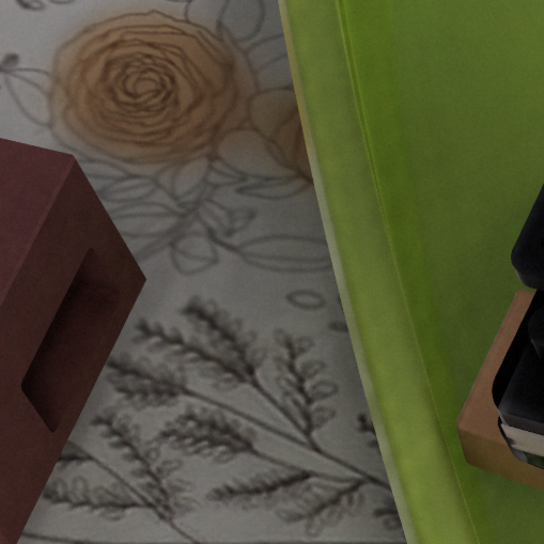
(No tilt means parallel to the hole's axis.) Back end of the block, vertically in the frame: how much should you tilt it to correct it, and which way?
4°, up
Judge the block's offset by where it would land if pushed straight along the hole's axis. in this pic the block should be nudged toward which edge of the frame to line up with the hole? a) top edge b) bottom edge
b
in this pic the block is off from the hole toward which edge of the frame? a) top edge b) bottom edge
a
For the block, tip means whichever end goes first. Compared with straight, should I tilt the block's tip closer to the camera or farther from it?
Farther from the camera.
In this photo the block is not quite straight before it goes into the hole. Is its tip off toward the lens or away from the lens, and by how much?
Toward the lens, 5°
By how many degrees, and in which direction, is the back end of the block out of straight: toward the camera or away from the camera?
5°, away from the camera
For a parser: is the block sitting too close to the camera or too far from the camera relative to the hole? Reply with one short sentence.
It is too far from the camera.
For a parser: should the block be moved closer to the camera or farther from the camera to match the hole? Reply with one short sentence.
It should be moved closer to the camera.
